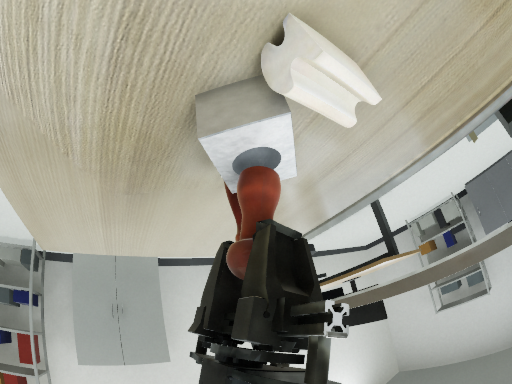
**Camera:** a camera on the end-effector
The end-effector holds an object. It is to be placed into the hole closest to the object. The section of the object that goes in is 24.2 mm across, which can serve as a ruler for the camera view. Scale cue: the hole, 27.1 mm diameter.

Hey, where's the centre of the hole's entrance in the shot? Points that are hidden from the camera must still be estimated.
(256, 162)

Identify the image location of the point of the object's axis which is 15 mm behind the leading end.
(258, 200)

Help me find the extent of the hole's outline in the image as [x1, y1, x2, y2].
[232, 146, 281, 176]

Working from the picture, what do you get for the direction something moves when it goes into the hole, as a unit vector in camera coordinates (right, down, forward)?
[-0.20, -0.86, 0.47]

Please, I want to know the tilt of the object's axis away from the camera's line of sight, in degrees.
53.9

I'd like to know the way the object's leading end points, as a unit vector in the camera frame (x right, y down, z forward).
[0.04, -0.84, 0.54]

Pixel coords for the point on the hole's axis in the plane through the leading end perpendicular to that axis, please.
(258, 169)

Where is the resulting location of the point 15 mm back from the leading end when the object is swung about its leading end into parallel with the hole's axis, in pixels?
(265, 201)

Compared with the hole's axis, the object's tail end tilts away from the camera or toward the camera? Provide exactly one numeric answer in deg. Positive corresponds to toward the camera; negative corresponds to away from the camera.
6.4

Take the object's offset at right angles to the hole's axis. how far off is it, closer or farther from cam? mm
farther, 9.2 mm

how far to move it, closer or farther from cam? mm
closer, 9.2 mm

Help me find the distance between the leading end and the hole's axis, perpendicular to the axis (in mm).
9.2
